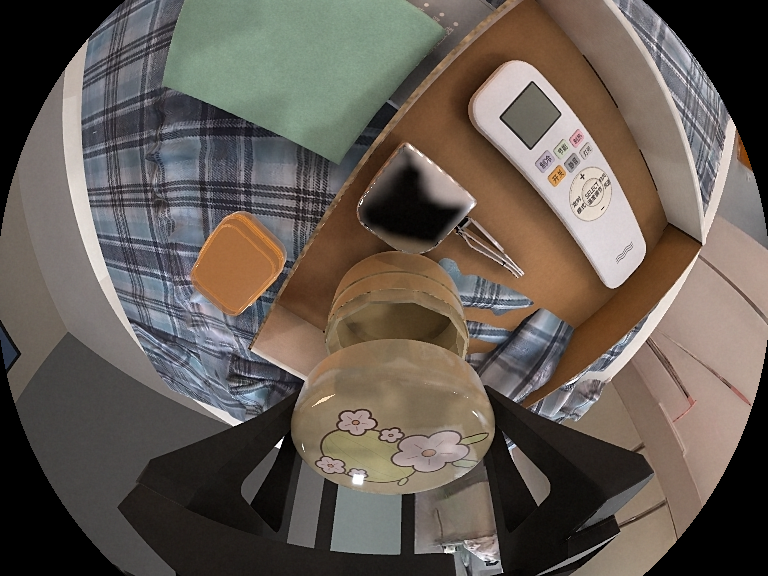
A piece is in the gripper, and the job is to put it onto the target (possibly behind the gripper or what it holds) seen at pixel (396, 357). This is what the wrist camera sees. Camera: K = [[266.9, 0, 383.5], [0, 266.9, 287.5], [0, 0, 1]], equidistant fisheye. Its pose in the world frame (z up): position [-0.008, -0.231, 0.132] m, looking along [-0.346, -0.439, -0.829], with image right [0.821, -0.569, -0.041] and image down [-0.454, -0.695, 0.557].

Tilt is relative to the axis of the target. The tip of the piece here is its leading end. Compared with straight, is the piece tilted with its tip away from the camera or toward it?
It's tilted with its tip away from the camera.

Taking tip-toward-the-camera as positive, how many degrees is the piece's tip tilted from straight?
-14 degrees

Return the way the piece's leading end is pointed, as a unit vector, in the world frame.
[-0.15, -0.18, -0.97]

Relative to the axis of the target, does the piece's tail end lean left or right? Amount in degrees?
1° right

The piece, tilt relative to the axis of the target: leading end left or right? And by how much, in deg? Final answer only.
1° left

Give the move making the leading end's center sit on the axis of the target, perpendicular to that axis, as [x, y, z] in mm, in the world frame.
[1.4, 0.0, 0.0]

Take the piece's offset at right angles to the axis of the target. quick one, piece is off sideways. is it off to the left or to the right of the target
to the left

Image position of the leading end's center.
x=392, y=417

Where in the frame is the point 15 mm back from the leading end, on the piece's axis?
x=393, y=446

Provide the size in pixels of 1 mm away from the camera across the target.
1.4

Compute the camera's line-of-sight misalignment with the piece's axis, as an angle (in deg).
48

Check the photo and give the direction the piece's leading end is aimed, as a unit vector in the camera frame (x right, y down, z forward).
[0.02, -0.35, 0.94]

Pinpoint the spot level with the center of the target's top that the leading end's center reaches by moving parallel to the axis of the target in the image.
x=394, y=358

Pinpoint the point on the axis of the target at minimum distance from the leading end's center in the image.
x=395, y=416

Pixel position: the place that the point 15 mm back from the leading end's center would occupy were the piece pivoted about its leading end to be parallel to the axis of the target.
x=391, y=451
